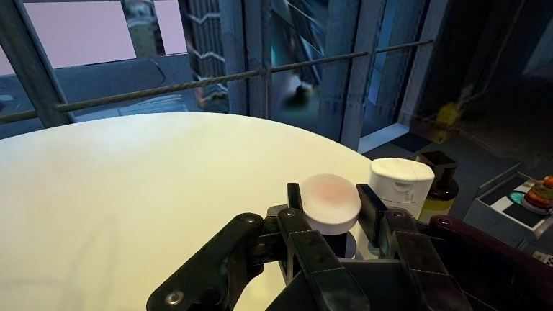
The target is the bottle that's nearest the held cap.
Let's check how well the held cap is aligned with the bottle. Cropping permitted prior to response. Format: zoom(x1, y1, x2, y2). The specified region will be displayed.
zoom(280, 190, 400, 310)
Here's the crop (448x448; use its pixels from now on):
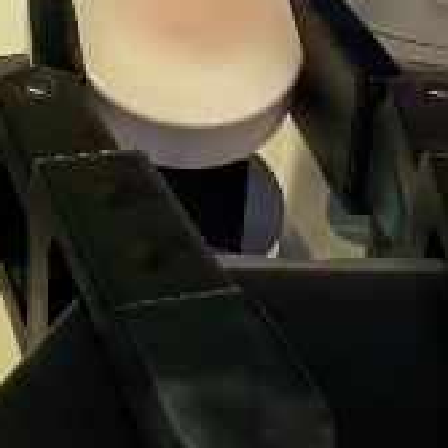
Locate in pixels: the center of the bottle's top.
(186, 191)
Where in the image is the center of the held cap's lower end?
(174, 67)
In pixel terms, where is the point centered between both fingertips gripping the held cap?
(170, 27)
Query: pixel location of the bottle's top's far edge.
(194, 121)
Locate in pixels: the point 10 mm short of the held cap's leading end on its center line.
(180, 31)
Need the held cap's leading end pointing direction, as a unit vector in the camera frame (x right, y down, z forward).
[0.02, 0.74, 0.67]
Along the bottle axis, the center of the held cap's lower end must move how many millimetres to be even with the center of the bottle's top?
24.4 mm
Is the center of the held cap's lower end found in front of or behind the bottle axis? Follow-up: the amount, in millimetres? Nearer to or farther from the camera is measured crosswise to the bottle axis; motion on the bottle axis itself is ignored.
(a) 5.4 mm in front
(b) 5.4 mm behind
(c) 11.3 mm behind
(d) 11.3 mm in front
b
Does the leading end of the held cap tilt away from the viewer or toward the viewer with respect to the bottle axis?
away
